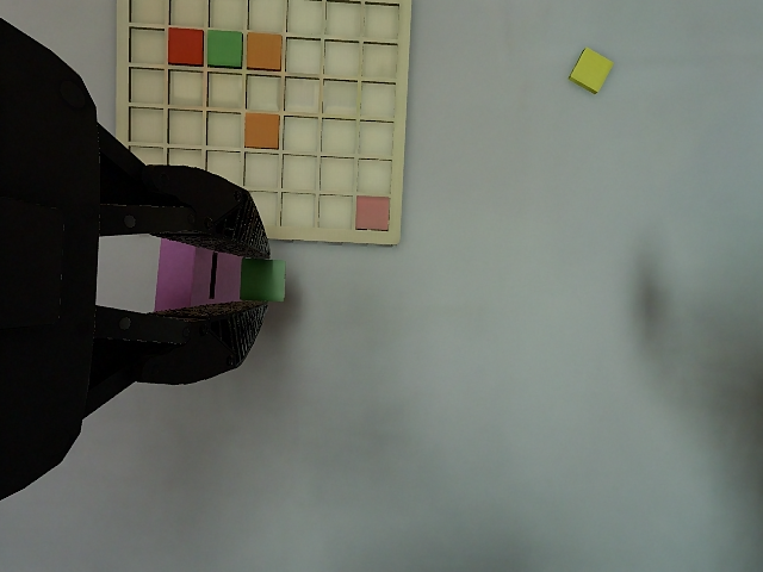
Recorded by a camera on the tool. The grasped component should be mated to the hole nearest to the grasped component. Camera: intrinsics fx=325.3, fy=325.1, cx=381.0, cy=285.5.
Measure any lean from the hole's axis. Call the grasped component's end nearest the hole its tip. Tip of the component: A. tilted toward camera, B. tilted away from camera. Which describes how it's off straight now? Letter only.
A
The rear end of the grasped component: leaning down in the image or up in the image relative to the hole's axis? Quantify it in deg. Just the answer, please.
0 degrees
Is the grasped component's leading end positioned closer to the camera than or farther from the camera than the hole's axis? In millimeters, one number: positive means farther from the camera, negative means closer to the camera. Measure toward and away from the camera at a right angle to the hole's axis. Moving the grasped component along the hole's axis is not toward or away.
-11.2
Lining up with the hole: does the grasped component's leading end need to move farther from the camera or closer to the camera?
farther
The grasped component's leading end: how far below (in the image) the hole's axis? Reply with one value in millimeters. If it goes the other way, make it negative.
1.3
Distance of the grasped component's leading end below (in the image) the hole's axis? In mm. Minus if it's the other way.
1.3
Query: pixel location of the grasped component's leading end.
[241, 278]
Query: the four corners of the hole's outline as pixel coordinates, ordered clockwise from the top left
[213, 253], [217, 254], [213, 297], [209, 296]
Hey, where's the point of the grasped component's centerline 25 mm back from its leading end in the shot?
[284, 281]
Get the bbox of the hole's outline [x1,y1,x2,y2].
[209, 253, 217, 297]
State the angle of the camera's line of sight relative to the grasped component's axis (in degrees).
76 degrees
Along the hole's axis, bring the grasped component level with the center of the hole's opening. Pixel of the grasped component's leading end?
[204, 277]
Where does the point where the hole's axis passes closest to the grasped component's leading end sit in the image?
[248, 277]
